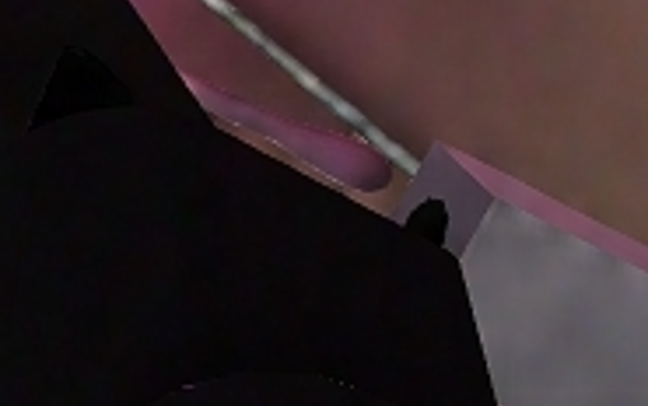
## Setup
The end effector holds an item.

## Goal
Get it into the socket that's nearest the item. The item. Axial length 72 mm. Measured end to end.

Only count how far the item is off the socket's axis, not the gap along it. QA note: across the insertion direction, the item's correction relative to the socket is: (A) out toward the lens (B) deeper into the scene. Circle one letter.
A
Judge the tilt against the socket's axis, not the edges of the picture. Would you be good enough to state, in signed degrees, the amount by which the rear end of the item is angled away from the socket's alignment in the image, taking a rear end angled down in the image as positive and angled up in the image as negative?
+2°
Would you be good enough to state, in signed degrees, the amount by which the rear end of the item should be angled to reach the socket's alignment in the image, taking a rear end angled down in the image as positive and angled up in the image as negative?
-2°
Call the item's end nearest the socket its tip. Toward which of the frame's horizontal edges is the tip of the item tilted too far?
Toward the top edge
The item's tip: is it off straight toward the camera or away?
Away, by 11°.
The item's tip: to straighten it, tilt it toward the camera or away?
Toward, by 11°.
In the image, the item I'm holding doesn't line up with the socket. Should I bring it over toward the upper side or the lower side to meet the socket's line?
lower
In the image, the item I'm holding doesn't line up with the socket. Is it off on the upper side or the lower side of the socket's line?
upper
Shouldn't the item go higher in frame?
No
